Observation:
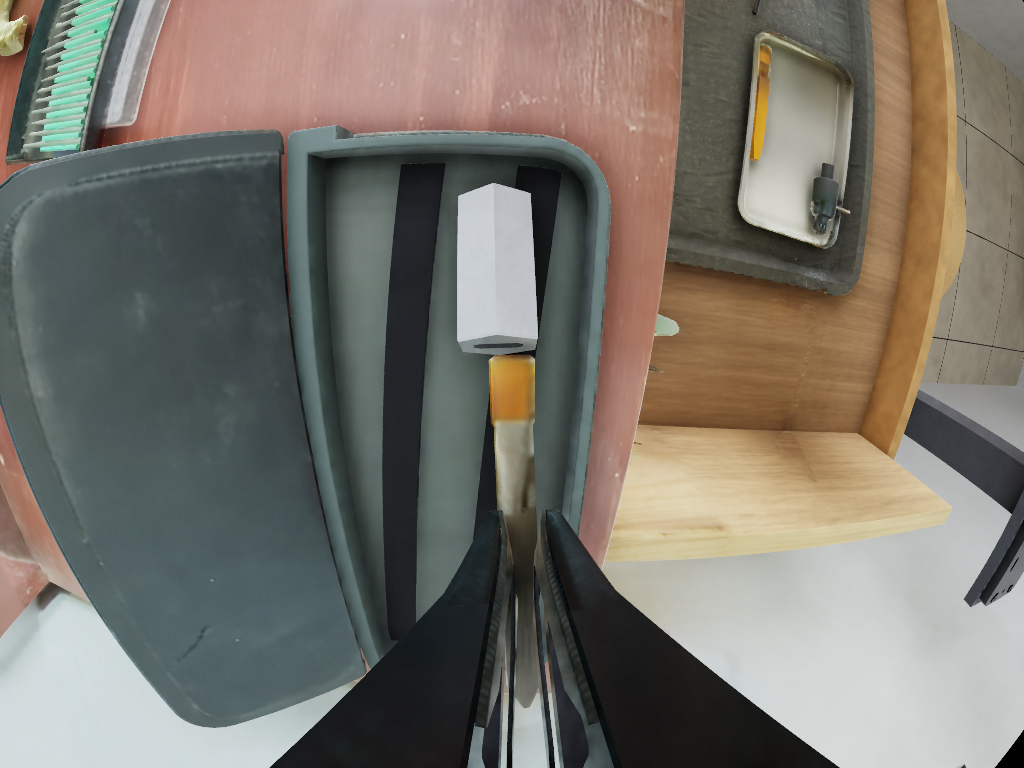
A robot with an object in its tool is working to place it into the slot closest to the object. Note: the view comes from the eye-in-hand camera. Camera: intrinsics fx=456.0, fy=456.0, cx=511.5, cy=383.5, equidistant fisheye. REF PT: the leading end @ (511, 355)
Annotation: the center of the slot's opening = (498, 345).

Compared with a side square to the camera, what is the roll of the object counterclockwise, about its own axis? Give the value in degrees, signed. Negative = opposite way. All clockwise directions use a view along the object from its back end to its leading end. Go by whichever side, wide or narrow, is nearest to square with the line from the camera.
-16
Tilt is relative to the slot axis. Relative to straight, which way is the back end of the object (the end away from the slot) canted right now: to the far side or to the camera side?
Far side
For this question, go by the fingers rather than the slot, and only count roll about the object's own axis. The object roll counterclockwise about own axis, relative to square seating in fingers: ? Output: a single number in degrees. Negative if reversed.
-15
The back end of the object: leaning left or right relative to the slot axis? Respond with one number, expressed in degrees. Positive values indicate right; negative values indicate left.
0
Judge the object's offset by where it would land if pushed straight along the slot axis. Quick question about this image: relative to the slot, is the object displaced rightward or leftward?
It's displaced rightward.
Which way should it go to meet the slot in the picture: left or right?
Left
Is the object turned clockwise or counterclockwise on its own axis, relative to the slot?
Clockwise
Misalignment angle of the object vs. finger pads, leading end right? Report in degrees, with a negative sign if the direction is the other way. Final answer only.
0
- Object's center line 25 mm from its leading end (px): (516, 469)
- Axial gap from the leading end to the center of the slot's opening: 2.2 mm
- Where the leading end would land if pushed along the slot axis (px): (511, 346)
